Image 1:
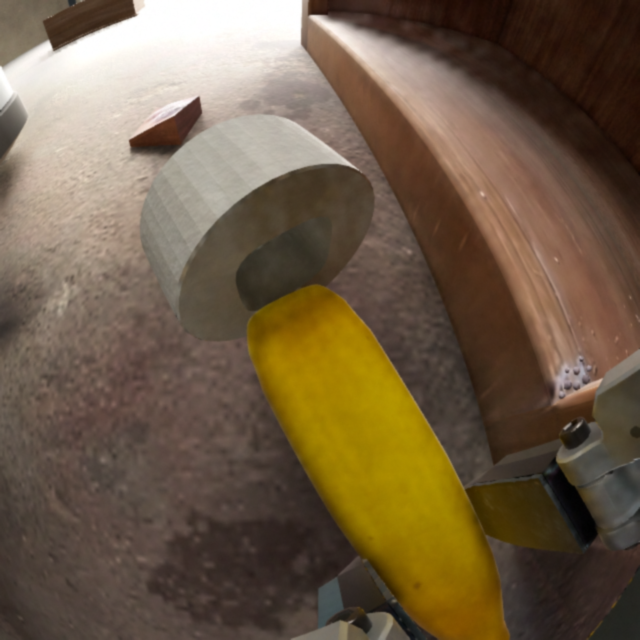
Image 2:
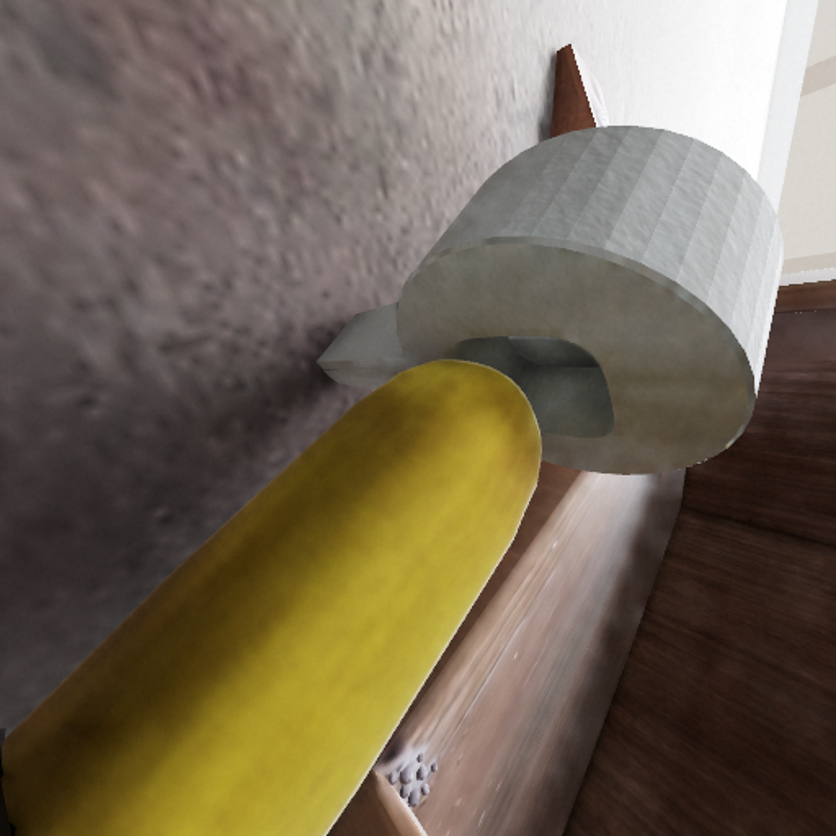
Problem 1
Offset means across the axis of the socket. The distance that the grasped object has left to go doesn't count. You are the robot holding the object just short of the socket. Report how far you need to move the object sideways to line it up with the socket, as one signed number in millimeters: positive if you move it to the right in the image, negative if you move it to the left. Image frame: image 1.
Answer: +8 mm
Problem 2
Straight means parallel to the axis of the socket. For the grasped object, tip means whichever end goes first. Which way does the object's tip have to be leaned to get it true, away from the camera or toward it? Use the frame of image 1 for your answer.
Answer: Away
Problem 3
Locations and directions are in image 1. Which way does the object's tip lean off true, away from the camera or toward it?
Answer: Toward
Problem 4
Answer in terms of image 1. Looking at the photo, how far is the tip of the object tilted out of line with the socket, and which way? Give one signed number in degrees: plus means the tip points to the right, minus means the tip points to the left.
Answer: 8°
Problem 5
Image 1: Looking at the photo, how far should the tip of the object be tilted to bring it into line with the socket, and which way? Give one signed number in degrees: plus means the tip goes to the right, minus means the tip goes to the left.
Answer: -8°
